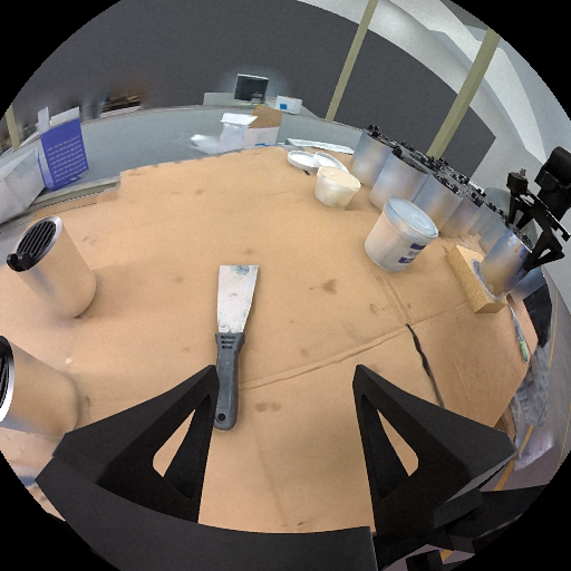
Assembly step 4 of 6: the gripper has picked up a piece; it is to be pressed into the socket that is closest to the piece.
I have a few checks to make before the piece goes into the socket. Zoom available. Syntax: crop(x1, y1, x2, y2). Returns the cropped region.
crop(450, 210, 570, 330)
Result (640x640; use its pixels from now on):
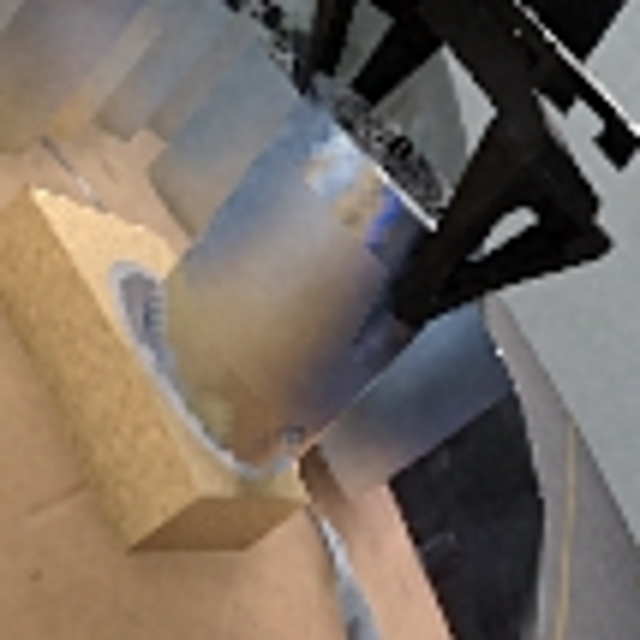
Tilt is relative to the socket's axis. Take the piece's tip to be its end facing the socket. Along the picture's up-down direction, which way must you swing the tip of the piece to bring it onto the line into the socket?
Upward
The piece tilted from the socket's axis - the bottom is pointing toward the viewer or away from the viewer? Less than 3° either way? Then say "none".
Away
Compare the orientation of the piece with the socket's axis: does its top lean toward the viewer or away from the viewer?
Toward
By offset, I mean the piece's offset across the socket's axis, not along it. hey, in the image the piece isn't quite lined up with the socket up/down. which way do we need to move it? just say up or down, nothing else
up
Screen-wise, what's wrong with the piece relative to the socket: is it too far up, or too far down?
It's too far down on the screen.
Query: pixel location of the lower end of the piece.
[222, 378]
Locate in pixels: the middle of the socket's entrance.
[193, 364]
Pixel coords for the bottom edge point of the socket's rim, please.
[255, 458]
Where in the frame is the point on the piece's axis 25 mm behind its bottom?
[263, 333]
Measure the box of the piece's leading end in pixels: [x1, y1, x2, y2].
[143, 291, 295, 472]
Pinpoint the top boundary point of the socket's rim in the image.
[127, 274]
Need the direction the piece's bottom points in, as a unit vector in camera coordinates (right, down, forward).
[-0.09, 0.62, 0.78]
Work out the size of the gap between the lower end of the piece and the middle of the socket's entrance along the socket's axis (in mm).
7
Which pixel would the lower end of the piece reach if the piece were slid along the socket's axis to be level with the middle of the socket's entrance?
[209, 390]
